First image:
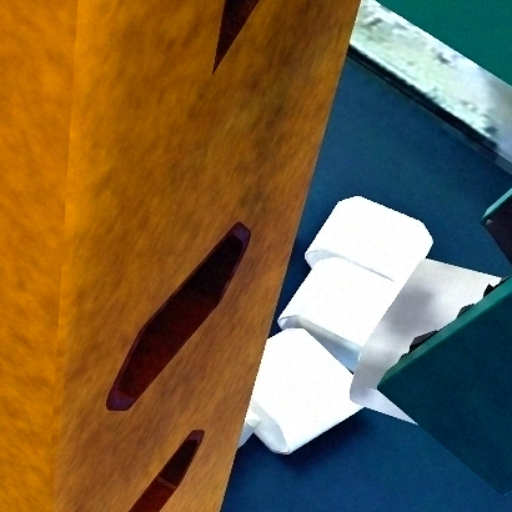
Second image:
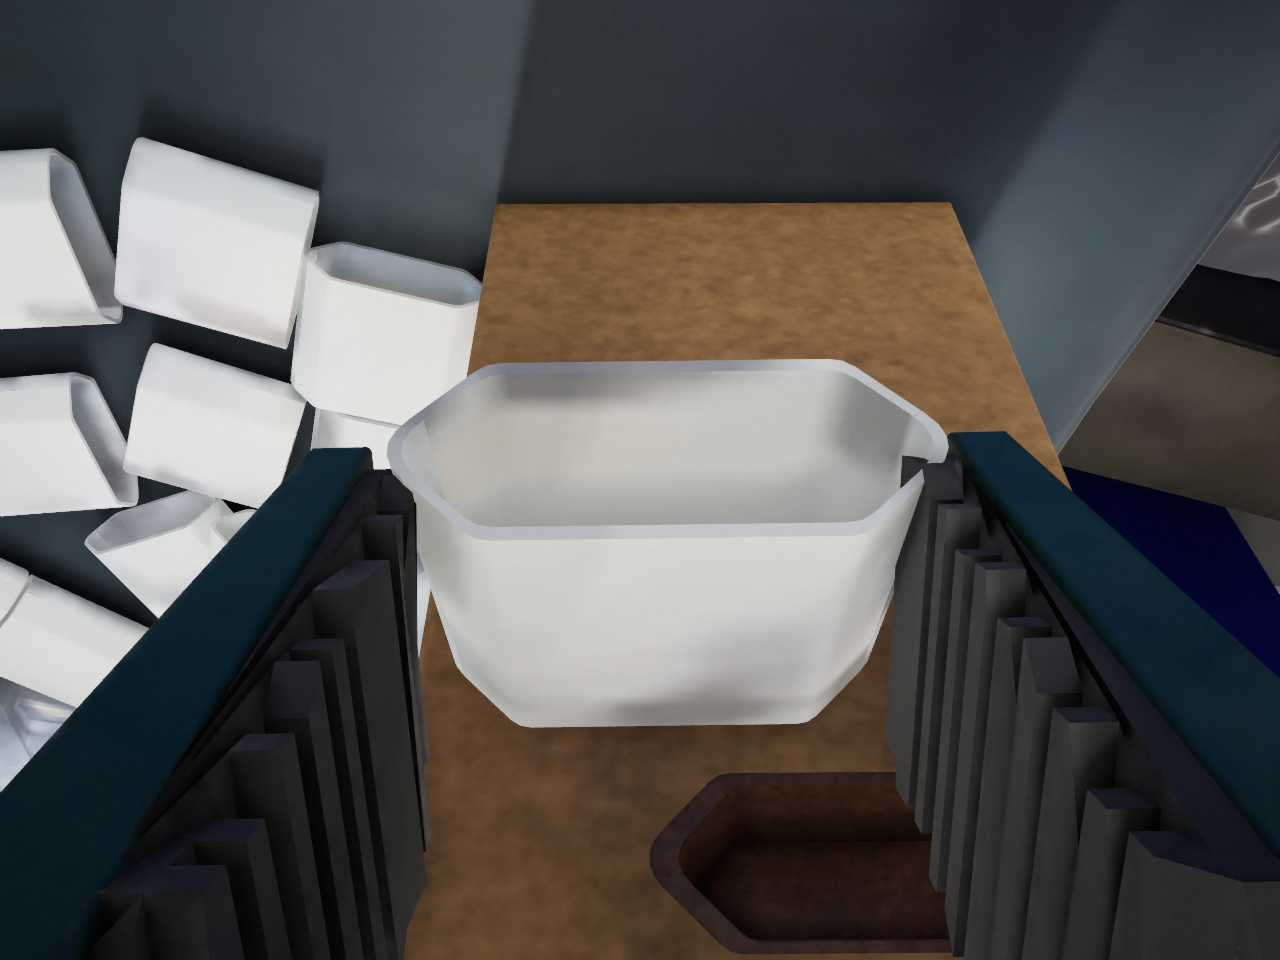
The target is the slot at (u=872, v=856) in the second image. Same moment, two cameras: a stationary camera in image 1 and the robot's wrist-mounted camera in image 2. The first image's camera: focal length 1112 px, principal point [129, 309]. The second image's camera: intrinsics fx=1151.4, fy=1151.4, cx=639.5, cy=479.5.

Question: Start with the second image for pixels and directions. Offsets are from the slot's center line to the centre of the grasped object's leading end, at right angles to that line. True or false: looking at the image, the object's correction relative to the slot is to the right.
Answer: True
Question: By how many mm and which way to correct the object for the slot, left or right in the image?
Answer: 21.7 mm right
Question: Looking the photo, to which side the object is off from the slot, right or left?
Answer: Left
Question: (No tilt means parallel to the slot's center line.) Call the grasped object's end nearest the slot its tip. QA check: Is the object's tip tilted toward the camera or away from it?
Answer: The tip is tilted 14.1° away from the camera.
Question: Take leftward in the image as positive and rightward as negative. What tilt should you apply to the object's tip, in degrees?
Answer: -2.6°
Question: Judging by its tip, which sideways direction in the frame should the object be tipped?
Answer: Right
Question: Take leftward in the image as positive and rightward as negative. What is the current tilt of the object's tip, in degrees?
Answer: 2.6°
